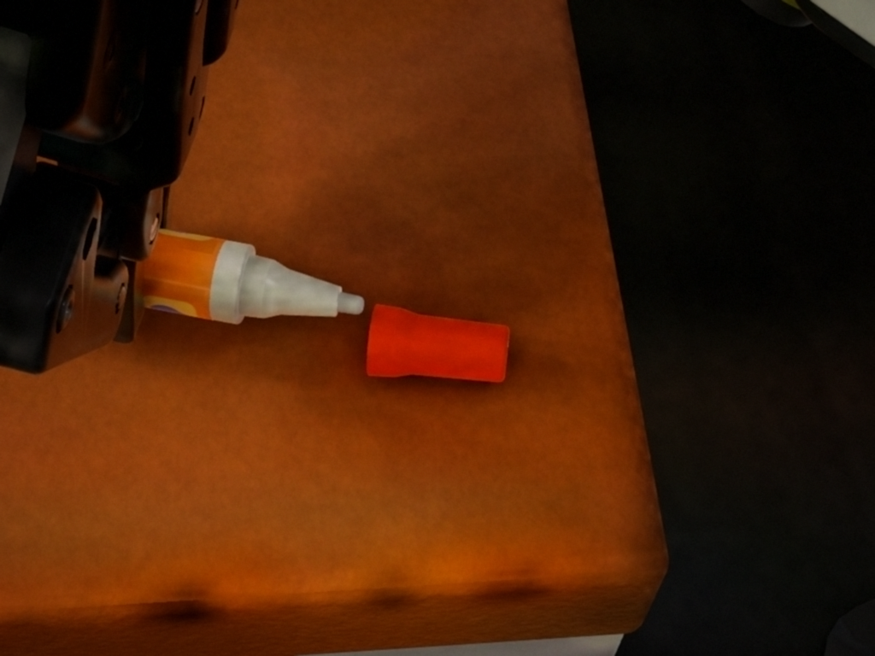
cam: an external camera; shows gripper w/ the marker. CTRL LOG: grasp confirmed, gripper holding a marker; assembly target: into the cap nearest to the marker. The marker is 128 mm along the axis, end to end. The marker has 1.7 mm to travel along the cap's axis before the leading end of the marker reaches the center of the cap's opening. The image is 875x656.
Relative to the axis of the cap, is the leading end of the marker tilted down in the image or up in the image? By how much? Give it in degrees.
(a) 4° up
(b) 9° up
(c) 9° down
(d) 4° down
d

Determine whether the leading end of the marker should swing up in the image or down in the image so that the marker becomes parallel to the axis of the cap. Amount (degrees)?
up, 4°

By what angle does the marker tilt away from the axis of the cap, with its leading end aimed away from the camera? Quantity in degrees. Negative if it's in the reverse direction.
+2

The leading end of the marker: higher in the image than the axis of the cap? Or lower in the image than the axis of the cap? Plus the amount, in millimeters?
higher, 7 mm

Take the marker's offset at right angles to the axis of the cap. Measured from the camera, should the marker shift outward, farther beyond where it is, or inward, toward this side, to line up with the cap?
Outward

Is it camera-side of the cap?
Yes.

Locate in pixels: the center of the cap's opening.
(372, 339)

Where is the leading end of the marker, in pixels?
(363, 306)

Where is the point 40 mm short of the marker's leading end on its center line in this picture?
(166, 270)

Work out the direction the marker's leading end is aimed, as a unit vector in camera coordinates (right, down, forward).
[0.98, 0.18, -0.01]

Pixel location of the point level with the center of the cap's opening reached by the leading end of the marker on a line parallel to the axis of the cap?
(372, 307)
